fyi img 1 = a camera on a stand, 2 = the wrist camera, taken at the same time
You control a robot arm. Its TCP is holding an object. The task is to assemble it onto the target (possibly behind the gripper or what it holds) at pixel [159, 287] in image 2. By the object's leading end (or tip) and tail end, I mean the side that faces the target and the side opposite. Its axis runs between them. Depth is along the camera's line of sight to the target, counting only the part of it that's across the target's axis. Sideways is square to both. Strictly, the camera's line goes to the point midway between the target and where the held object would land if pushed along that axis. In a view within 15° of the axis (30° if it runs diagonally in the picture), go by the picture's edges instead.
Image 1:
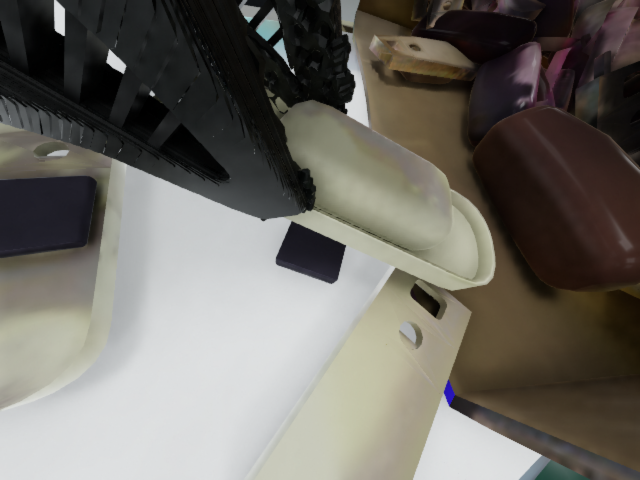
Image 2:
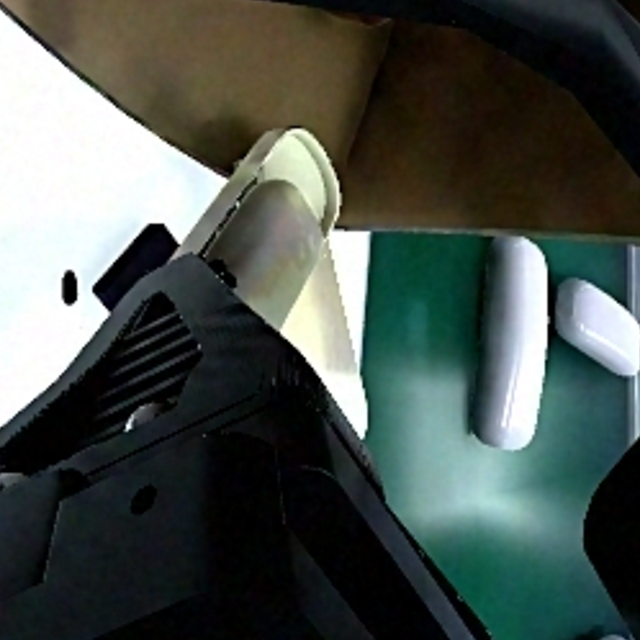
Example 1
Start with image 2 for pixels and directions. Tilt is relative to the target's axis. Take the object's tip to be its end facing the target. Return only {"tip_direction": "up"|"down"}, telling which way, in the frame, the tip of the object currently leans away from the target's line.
{"tip_direction": "down"}
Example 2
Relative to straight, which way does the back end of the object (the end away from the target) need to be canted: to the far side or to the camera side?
Camera side
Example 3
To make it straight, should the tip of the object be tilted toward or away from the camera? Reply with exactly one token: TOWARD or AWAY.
AWAY
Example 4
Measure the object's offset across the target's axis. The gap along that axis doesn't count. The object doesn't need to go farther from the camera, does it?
Yes, it does.
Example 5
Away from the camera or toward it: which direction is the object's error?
Toward the camera.
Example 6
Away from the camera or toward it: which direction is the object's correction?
Away from the camera.
